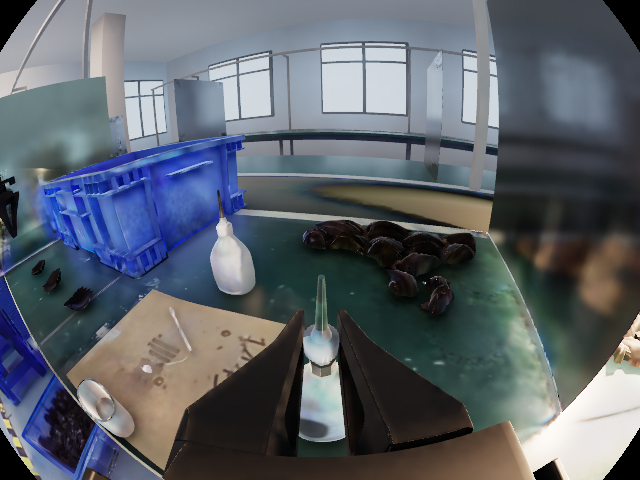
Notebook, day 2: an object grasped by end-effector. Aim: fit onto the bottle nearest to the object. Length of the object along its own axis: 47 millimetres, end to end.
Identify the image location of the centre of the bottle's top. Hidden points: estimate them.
[322, 357]
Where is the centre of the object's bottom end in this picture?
[321, 348]
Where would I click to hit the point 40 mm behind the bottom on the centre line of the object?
[321, 290]
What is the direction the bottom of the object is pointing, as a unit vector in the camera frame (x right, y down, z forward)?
[0.00, 0.81, 0.59]
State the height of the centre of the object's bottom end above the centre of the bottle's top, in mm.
3 mm
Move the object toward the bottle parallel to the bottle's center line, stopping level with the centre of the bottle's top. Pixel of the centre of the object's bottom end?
[321, 352]
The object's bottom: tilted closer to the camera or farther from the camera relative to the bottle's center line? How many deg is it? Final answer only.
Farther, 9 degrees
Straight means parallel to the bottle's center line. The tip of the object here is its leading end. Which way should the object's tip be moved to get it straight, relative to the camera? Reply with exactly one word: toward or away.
toward
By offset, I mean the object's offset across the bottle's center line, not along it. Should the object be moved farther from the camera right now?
No
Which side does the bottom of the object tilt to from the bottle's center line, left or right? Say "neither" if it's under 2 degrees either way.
neither
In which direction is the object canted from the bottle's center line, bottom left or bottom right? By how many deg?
Left, 1 degree
